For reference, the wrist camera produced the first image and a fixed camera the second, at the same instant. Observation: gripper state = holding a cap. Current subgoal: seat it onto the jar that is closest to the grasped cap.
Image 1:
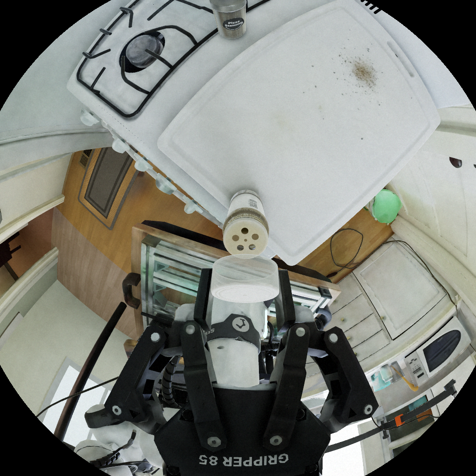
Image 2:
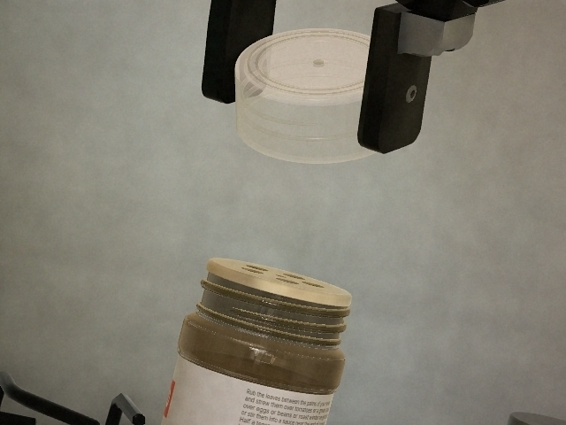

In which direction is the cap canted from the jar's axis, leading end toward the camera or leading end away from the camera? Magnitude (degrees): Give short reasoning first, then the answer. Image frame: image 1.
Leading end at [245, 269]
10 mm back along its center line: [244, 283]
If it were straight, that would be at [245, 278]
The difference has a component of 5.8 px away from the camera
At about 1.18 px/mm, that's 5.8 / 1.18 = 4.9 mm
Its back end leans asin(4.9 / 10) = 29° that way, so its leading end points toward the camera
=> toward, 29 degrees
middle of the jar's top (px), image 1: [245, 240]
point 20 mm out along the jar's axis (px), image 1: [245, 252]
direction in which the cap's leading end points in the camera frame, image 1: [0.03, -0.84, 0.55]
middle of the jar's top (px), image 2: [281, 275]
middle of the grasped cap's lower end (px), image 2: [319, 124]
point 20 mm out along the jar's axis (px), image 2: [299, 202]
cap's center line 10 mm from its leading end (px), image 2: [318, 90]
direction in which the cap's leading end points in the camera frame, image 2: [0.01, 0.87, 0.50]
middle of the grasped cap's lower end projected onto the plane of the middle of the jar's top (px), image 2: [280, 275]
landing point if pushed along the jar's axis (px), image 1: [245, 240]
